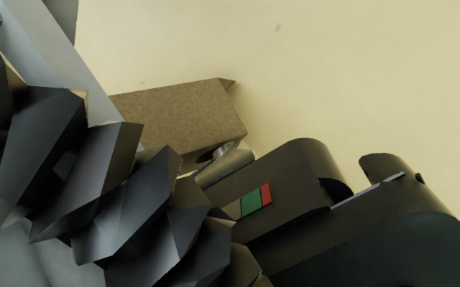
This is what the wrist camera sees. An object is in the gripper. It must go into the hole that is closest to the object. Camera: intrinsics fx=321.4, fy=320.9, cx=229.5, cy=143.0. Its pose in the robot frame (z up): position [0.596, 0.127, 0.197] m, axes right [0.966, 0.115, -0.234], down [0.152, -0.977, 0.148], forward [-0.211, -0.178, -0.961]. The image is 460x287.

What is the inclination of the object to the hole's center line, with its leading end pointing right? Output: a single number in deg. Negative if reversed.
1

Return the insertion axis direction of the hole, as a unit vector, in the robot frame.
[-0.62, 0.74, -0.25]

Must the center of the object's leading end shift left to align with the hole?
yes

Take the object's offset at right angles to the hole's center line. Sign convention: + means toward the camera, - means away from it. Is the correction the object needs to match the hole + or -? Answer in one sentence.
The correction is -.

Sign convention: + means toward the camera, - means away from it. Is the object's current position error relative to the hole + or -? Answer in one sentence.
The error is +.

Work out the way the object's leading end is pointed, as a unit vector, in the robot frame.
[-0.62, 0.74, -0.28]
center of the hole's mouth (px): [211, 154]
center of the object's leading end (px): [224, 148]
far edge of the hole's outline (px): [213, 158]
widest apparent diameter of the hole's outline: 36 px
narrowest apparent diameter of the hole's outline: 9 px
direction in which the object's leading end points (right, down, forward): [-0.44, -0.85, 0.27]
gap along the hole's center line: 0.9 mm
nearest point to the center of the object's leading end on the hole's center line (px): [211, 156]
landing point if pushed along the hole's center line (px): [223, 146]
